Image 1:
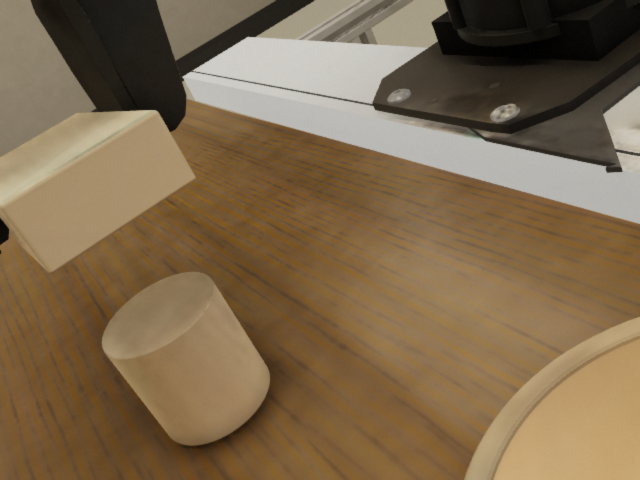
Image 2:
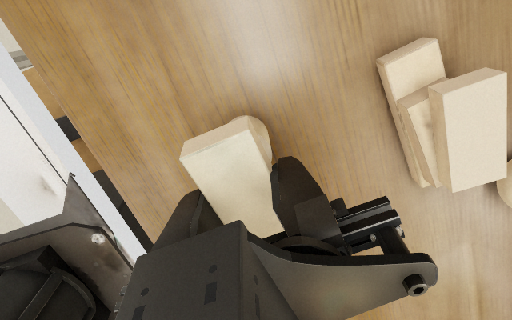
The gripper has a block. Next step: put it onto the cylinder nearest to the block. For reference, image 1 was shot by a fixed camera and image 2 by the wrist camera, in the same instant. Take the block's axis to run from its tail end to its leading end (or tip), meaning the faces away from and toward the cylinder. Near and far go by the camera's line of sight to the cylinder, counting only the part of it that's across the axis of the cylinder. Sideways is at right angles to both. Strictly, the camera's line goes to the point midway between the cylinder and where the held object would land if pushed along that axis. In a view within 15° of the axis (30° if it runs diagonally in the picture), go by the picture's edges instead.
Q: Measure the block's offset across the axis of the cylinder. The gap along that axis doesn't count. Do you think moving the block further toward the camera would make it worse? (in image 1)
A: Yes
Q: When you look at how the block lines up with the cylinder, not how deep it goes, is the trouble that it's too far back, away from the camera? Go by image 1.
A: No
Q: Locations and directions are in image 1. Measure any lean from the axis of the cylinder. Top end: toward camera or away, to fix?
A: toward
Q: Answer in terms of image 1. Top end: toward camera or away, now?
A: away
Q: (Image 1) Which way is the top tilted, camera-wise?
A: Away from the camera.
